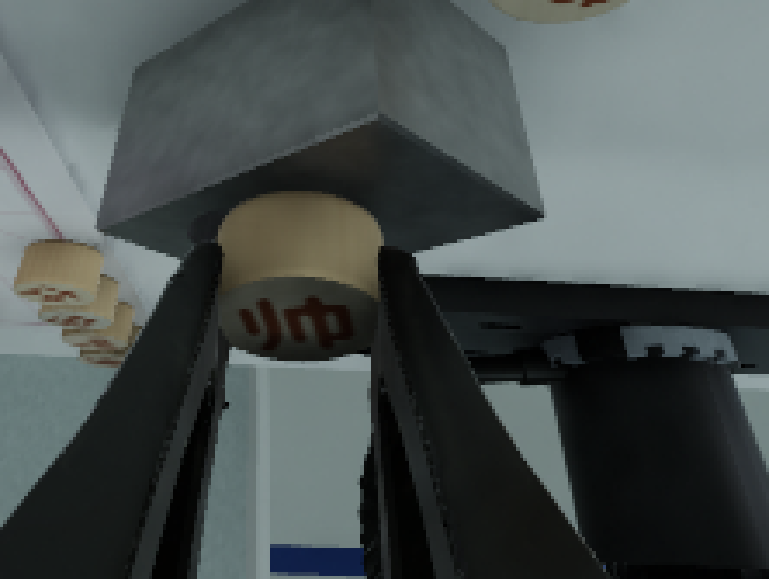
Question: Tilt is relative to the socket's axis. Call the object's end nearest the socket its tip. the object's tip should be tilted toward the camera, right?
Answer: yes

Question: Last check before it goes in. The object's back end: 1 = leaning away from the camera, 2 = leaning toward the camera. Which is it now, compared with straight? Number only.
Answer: 2

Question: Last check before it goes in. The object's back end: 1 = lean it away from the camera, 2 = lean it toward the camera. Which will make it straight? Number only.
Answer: 1

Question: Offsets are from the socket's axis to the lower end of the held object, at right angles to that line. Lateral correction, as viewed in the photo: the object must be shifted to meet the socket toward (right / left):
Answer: Left

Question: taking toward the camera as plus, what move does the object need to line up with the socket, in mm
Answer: -13.7 mm
